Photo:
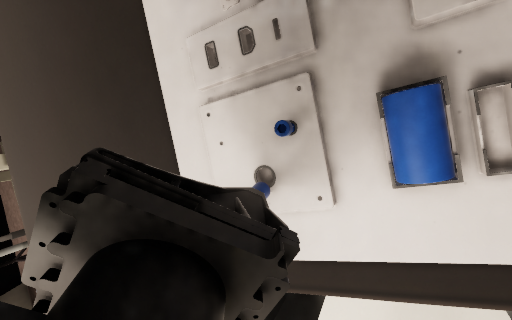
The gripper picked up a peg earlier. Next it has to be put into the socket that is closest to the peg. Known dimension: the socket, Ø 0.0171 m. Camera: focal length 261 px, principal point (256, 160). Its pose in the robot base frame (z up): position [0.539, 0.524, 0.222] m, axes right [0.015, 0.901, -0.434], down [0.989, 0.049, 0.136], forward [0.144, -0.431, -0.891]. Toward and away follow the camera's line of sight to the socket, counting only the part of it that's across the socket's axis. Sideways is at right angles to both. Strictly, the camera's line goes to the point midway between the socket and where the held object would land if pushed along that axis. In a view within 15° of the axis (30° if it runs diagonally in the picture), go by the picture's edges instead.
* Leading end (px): (261, 190)
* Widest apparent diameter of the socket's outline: 19 px
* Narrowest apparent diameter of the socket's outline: 17 px
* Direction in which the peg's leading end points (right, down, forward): [0.32, -0.21, 0.92]
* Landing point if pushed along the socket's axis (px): (264, 188)
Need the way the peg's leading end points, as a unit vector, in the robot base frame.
[-0.07, -0.12, -0.99]
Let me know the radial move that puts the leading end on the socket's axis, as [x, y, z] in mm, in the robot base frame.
[-10.5, 0.3, 0.0]
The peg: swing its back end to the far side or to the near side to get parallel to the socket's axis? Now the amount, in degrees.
Hard to tell from this view: probably between 19° to the near side and 11° to the far side. I'd look again from closer, or from another side.
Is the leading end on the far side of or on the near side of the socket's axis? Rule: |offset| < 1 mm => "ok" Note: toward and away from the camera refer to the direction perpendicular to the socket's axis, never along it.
Far side
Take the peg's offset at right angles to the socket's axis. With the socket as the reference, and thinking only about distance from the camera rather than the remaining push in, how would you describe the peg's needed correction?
Closer to the camera
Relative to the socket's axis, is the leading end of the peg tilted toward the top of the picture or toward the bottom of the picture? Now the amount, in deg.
Unclear from this view: probably between 13° up and 17° down. A closer look or another angle would help.
